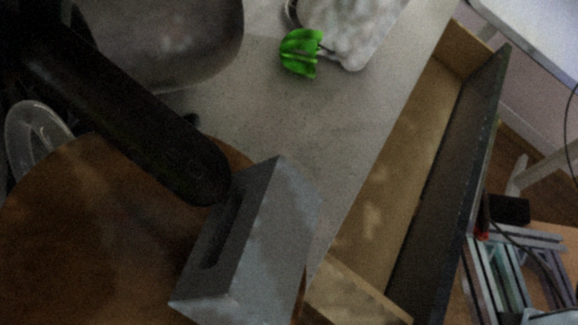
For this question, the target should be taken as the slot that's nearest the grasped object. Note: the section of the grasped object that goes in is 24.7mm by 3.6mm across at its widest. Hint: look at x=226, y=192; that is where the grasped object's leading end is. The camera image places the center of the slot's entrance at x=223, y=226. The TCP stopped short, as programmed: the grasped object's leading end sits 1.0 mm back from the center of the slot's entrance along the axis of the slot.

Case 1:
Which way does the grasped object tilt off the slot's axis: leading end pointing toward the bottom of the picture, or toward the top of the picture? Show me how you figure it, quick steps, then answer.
Leading end at x=226, y=192
50 mm back along its center line: x=101, y=91
If it were straight, that would be at x=105, y=88
The difference has a component of 5.0 px toward the bottom of the picture
At about 3.52 px/mm, that's 5.0 / 3.52 = 1.4 mm
Its rear end leans asin(1.4 / 50) = 2° that way, so its leading end points toward the top of the picture
Final answer: up

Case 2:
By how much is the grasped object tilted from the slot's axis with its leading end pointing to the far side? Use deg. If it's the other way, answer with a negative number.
-3

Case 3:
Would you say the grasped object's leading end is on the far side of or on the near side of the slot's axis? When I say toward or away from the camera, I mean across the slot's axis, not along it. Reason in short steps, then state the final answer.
Leading end at x=226, y=192, slot at x=223, y=226
Gap along the axis ≈ 1.0 mm
Pushed straight in, it lands at x=228, y=194
Its miss has a component of 17.3 px to the far side
Scale that way ≈ 1.35 px/mm
Offset = 17.3 / 1.35 = 12.8 mm
Final answer: far side

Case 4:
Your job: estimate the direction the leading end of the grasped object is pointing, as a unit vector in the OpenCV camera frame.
[0.67, 0.62, 0.42]

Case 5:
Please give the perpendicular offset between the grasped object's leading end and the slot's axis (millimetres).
15.6 mm
